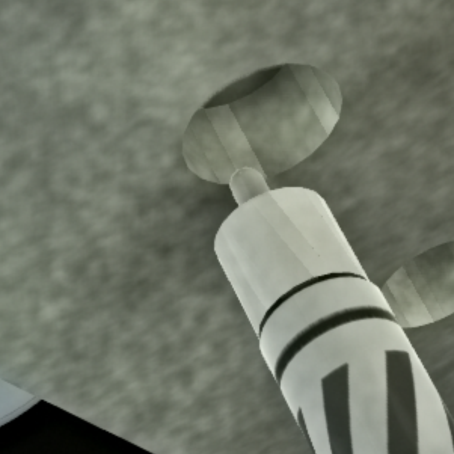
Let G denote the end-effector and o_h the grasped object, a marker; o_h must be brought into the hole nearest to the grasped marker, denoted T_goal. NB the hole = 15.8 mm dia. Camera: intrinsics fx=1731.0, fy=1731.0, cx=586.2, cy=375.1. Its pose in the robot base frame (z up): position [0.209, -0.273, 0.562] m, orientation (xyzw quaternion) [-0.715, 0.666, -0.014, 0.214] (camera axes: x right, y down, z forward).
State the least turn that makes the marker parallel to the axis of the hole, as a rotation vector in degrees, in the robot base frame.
[1, -1, -1]
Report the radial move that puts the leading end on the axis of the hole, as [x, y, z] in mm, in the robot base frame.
[2.4, -3.3, 0.8]
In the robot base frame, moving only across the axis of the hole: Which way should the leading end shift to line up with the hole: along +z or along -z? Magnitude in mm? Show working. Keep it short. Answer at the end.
Move right ≈ 3.9 mm, along [0.58, -0.80, -0.18]
Move to the far side ≈ -1.5 mm, along [-0.10, 0.14, -0.98]
z: 3.9 × -0.18 + -1.5 × -0.98 = 0.8 mm
=> +z, 0.8 mm
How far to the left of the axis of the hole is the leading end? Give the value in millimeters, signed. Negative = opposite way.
3.9
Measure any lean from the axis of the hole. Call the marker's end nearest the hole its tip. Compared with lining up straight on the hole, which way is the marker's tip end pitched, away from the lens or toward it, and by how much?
Away from the lens, 2°
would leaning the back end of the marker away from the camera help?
yes
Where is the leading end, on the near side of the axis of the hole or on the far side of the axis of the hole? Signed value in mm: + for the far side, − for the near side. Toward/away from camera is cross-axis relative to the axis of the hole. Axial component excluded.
1.5
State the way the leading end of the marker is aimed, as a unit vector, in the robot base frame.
[0.80, 0.60, -0.03]
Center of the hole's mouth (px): [263, 125]
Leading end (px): [240, 172]
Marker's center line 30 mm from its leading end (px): [375, 421]
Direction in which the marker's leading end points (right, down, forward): [-0.47, -0.76, 0.44]
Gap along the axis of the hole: 2.4 mm
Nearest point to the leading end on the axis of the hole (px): [273, 144]
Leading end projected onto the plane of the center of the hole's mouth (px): [231, 153]
